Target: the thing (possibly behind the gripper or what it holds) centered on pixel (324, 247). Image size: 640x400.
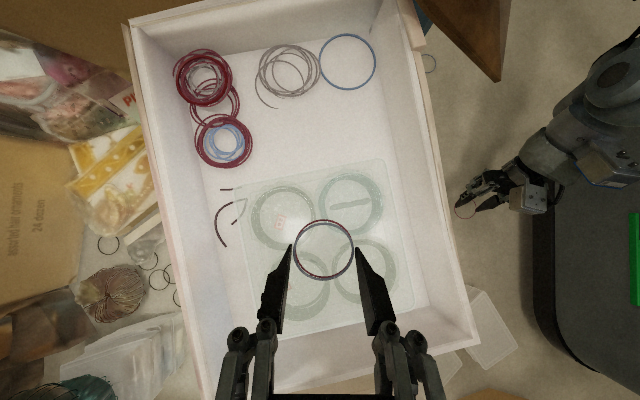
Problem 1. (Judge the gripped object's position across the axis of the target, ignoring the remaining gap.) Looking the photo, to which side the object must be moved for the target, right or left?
Right
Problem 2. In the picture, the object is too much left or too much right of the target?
Too much left
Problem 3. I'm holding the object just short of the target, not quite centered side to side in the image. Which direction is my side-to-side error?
Leftward.
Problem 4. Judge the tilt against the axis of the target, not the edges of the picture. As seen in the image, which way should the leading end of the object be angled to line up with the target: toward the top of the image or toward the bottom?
bottom
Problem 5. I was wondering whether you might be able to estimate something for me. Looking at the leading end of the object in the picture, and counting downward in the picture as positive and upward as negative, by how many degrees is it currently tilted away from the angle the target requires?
-11°
